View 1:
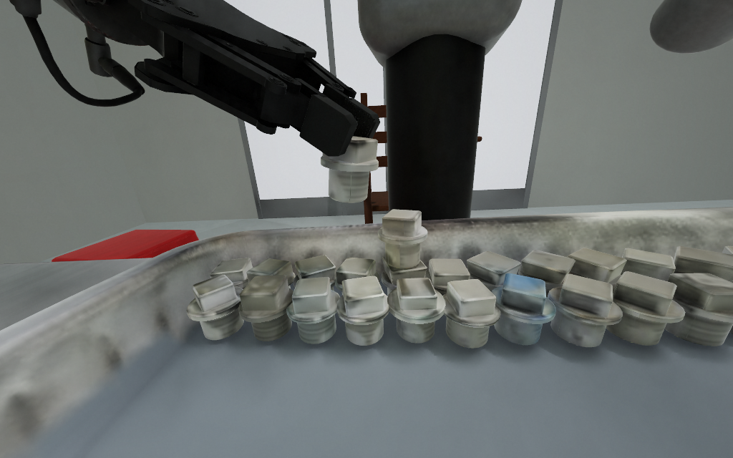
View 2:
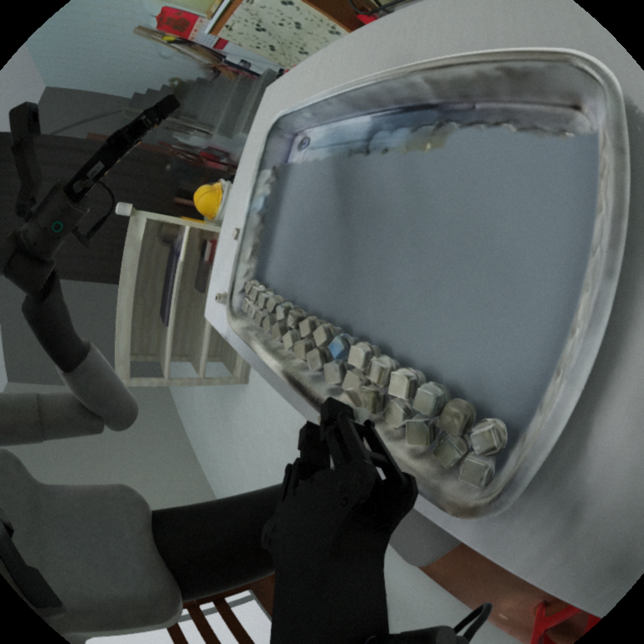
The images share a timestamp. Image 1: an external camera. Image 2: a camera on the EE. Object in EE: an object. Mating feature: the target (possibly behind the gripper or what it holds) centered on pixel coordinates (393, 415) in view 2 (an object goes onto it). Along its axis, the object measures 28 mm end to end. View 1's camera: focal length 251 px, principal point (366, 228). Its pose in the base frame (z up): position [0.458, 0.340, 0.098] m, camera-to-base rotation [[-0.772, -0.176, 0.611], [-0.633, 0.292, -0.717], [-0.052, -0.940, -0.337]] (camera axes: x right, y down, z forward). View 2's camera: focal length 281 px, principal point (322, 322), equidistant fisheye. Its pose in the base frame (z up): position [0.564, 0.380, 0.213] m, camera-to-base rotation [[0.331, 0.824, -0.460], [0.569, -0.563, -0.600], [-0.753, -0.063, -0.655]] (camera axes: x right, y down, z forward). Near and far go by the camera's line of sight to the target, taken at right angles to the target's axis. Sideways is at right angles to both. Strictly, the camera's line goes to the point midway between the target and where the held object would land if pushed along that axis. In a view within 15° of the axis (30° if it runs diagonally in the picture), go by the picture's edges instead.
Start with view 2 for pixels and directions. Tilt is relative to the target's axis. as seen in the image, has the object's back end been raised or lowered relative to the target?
it's been raised.

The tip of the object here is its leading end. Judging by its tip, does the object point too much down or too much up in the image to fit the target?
down

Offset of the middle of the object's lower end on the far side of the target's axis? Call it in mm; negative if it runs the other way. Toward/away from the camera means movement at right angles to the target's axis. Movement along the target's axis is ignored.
-4

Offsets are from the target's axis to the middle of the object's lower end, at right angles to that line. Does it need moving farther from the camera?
Yes.
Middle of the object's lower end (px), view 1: (347, 197)
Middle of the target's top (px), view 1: (356, 263)
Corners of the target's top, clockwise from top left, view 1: (347, 255), (375, 258), (366, 273), (335, 270)
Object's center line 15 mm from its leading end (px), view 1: (349, 167)
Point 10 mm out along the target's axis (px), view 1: (355, 248)
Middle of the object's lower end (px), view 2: (362, 421)
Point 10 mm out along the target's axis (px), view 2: (385, 417)
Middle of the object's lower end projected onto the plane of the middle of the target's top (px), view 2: (396, 411)
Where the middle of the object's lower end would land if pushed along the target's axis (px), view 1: (353, 267)
